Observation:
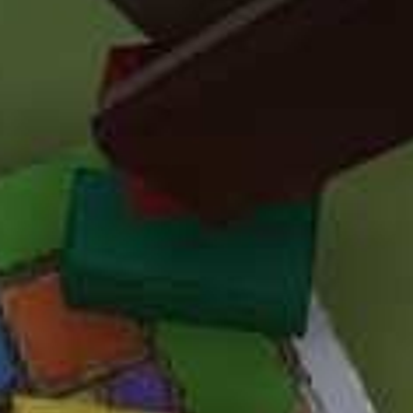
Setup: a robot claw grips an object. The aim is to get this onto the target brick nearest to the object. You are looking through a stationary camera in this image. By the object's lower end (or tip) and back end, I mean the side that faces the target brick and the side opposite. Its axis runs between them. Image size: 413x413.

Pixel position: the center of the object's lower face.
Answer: (209, 150)
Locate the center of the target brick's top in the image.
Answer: (191, 231)
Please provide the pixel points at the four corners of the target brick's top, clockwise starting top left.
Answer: (80, 166), (313, 196), (302, 296), (65, 266)
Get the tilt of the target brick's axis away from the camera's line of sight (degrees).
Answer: 28 degrees
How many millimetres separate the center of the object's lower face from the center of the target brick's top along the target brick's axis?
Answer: 9.8 mm
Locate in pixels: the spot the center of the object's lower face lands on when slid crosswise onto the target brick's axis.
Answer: (189, 190)
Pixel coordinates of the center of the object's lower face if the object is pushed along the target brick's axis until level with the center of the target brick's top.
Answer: (209, 192)
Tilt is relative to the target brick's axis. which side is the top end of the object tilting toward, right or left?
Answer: right
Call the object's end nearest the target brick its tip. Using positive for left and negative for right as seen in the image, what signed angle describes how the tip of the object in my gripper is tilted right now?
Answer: 15°
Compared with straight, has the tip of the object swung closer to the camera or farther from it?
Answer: closer
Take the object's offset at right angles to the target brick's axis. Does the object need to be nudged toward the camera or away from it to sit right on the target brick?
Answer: Toward it
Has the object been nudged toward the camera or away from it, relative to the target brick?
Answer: Away from it
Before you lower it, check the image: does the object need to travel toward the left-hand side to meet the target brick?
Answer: Yes
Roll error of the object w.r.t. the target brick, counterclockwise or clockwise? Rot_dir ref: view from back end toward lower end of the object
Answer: Counterclockwise
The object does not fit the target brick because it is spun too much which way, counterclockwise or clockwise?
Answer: counterclockwise
